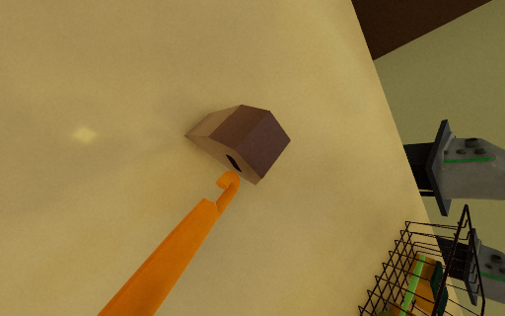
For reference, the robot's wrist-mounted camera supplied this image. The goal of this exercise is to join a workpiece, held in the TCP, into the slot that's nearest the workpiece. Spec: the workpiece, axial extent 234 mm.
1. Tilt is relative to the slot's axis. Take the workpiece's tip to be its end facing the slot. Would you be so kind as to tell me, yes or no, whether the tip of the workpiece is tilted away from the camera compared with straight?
Yes

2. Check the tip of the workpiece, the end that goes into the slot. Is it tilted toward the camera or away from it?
Away from it

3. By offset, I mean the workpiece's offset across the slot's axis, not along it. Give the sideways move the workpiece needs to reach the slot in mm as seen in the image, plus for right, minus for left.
-6 mm

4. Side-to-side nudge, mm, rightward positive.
-6 mm
